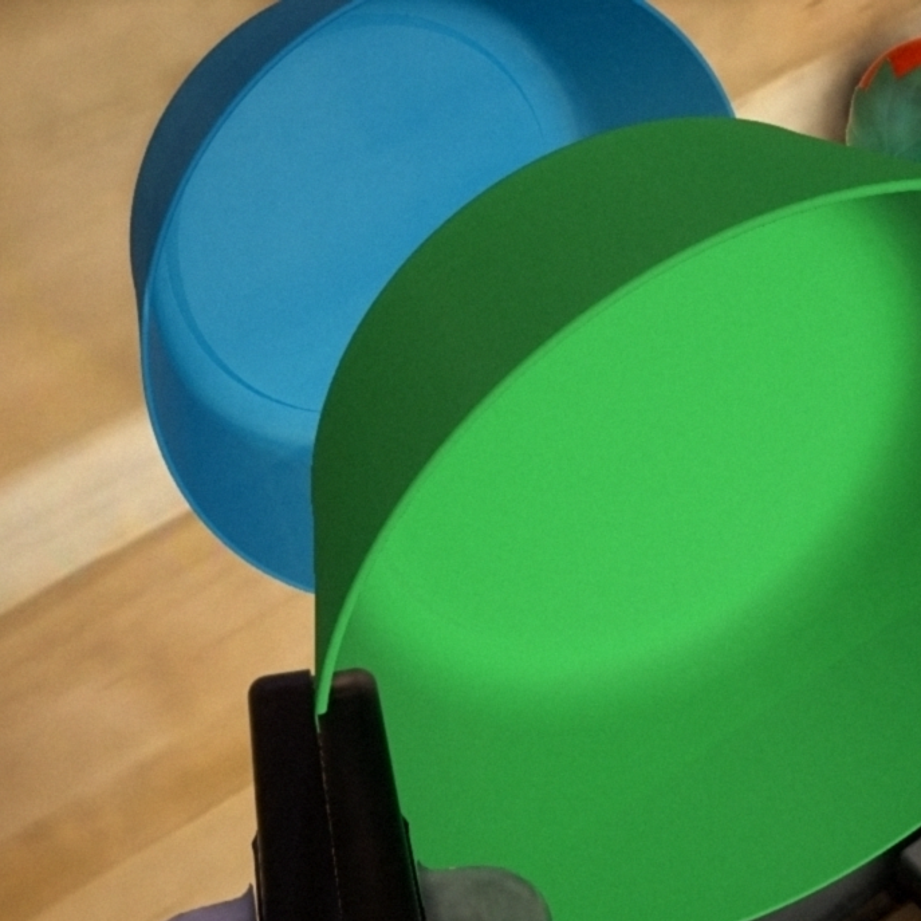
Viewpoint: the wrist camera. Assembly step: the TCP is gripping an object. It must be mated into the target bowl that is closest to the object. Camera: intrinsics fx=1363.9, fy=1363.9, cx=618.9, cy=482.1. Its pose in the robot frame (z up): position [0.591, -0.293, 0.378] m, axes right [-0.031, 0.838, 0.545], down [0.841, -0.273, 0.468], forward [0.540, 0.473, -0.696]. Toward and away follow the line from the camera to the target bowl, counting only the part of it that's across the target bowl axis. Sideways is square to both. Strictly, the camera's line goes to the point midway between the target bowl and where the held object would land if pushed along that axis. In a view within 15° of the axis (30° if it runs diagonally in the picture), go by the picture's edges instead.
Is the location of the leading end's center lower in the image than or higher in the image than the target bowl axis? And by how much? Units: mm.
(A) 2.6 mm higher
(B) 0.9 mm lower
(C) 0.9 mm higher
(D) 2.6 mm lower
C
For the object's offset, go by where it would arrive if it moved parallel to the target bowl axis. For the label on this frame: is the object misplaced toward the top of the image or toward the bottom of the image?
Top
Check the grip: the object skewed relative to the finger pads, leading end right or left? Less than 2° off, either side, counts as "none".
left
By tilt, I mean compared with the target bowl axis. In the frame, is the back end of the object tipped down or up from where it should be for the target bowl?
down
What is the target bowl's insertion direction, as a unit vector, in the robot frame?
[0.00, 0.00, -1.00]
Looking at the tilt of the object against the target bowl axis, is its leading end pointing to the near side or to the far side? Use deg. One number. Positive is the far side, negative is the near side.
2
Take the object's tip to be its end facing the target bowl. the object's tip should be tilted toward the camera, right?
yes
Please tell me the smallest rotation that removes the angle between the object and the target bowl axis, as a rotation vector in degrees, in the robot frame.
[-8, -5, 0]
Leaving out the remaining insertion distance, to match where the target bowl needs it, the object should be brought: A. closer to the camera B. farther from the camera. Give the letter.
B
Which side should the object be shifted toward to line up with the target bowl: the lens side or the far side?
the far side
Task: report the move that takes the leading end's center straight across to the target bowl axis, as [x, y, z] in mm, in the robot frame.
[4.3, 2.9, 0.0]
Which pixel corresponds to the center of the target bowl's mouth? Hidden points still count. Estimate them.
(483, 315)
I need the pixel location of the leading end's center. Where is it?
(630, 425)
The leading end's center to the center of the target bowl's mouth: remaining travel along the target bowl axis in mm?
51.3 mm
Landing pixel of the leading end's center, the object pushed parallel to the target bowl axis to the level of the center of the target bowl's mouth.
(468, 296)
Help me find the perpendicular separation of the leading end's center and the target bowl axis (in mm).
5.2 mm
